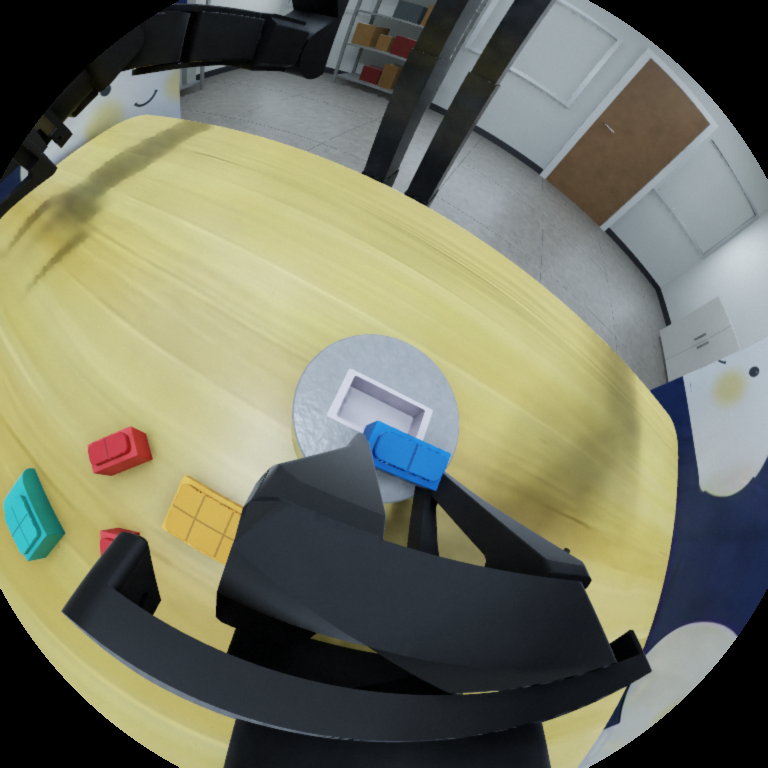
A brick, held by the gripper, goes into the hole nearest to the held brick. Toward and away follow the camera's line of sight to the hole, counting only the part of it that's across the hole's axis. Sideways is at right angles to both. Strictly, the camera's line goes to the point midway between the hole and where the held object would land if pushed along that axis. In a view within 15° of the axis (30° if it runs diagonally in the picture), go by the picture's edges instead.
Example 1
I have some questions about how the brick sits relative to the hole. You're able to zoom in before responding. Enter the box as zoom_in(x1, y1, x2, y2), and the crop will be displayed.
zoom_in(280, 330, 550, 600)
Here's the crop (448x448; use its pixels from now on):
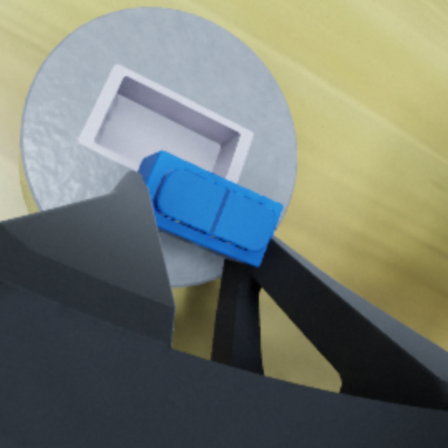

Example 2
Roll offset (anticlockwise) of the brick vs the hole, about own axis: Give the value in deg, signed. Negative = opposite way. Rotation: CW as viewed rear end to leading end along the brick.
1

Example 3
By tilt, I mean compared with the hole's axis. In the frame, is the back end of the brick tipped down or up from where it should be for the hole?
down

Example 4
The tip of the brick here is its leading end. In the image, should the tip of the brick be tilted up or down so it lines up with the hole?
down

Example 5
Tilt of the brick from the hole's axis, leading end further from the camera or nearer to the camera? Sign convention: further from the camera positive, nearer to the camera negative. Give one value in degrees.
6

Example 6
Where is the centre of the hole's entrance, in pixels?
(170, 137)

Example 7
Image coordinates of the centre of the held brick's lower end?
(187, 209)

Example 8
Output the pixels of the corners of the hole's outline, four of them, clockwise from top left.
(124, 74), (241, 133), (217, 200), (92, 141)

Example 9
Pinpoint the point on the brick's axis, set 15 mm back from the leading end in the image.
(206, 210)

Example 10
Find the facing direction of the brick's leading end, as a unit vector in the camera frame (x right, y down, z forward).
[-0.25, 0.22, 0.94]

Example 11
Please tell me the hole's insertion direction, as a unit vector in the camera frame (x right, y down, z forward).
[-0.30, 0.33, 0.89]

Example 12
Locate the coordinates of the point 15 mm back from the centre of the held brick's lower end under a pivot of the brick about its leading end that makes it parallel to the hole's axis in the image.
(209, 202)

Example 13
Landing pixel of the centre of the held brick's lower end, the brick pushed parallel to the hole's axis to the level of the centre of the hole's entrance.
(182, 211)

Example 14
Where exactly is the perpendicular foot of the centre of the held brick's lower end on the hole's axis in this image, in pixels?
(175, 134)
